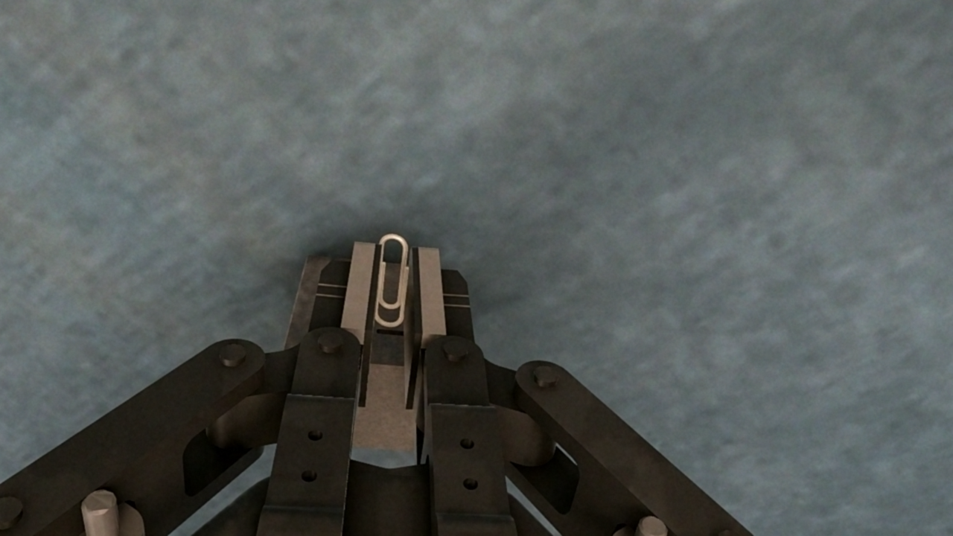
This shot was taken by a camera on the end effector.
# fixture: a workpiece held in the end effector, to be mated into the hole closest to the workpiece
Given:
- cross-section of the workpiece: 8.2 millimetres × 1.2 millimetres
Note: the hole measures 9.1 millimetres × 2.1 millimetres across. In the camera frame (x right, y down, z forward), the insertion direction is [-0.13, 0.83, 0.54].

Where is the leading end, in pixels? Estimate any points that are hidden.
x=387, y=326
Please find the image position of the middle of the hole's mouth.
x=393, y=332
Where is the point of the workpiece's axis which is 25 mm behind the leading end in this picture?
x=395, y=247
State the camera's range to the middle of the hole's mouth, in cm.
23.1 cm
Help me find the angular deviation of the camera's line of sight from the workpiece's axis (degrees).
52 degrees
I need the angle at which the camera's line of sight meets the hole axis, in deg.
52 degrees
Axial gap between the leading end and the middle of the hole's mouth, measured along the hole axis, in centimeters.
0.54 cm
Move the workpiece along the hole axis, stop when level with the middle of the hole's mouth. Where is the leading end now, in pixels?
x=385, y=342
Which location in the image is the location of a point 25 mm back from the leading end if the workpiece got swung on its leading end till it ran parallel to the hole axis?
x=394, y=246
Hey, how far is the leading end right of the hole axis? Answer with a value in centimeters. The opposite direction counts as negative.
-0.17
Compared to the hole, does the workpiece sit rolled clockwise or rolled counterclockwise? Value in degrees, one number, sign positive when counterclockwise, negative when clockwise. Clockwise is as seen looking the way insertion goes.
-10
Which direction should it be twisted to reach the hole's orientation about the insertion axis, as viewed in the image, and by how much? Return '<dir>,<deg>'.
counterclockwise,10
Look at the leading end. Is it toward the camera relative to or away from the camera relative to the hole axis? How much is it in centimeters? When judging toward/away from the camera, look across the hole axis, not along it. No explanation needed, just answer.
Toward, 0.44 cm
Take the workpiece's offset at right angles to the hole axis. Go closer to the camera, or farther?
Farther.
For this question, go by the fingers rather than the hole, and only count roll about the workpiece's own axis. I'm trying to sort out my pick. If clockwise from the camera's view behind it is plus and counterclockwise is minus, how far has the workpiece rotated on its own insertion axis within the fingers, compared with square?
12°
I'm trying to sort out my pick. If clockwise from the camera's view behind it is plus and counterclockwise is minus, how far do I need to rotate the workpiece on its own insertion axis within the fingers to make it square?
-12°
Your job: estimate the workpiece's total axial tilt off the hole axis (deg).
1 degree
